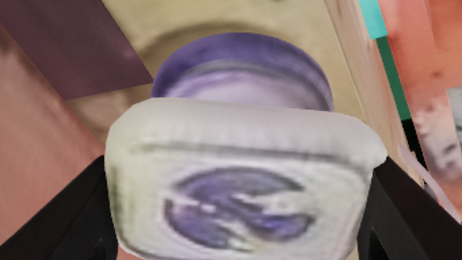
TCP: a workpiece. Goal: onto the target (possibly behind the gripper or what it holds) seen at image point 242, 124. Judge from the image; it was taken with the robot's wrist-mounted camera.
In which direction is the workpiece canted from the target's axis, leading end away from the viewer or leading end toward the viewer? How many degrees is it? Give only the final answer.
1 degree away
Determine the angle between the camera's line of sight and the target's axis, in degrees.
51
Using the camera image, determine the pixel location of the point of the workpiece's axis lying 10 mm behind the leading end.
x=240, y=214
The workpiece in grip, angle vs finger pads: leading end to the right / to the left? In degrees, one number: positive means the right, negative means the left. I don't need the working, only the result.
0
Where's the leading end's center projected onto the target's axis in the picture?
x=242, y=155
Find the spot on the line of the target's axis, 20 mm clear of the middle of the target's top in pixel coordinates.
x=241, y=218
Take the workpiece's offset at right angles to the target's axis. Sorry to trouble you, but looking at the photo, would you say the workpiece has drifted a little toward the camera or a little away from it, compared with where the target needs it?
away
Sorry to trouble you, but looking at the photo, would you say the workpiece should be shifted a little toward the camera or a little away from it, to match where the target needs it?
toward
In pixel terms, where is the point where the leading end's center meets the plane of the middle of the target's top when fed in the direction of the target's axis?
x=241, y=136
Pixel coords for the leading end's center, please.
x=241, y=167
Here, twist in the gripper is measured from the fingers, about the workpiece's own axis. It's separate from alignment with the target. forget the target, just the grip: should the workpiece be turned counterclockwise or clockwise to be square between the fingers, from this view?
counterclockwise
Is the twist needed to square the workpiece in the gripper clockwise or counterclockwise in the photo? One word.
counterclockwise
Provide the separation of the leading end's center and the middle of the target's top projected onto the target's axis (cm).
0.71
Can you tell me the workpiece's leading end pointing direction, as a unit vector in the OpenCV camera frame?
[0.01, -0.67, 0.74]
